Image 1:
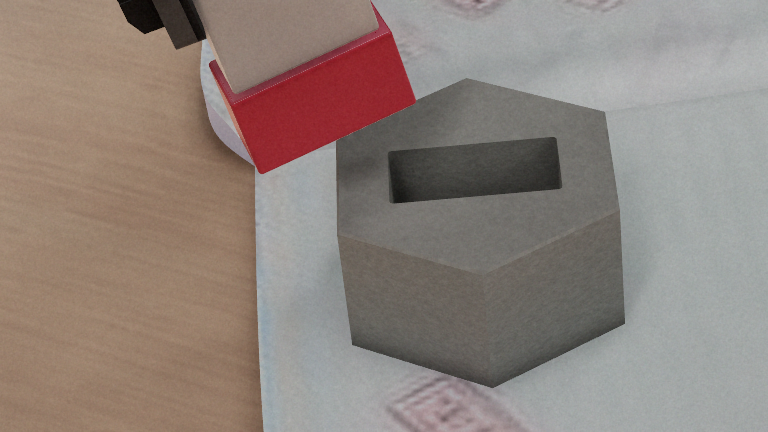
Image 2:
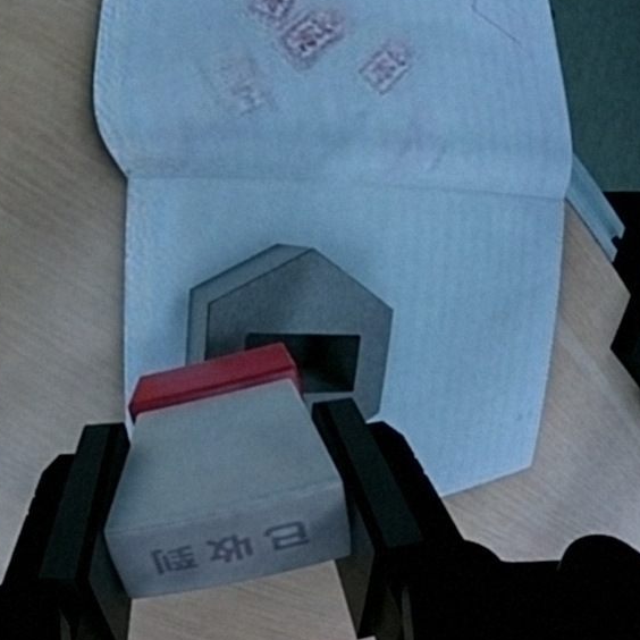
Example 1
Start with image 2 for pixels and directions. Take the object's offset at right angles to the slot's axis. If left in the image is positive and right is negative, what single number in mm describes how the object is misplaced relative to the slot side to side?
+31.2 mm
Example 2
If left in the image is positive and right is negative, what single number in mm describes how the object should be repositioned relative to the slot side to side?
-31.2 mm
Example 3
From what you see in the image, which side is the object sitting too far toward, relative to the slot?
The left
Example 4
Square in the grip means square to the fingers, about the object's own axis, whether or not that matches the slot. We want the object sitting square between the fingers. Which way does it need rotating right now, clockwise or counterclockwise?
It needs rotating clockwise, by 8°.
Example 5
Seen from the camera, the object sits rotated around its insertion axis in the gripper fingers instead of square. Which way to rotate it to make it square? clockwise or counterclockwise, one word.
clockwise
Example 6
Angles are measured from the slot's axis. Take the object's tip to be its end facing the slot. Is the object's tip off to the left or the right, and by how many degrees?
The right, 11°
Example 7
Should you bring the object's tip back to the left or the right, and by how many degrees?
The left, 11°
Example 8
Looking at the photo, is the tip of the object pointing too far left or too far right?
It's pointing too far right.
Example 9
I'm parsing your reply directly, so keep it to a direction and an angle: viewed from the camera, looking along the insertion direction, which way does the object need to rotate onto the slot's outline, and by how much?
clockwise 18°
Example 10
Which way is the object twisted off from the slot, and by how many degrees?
Counterclockwise, 18°
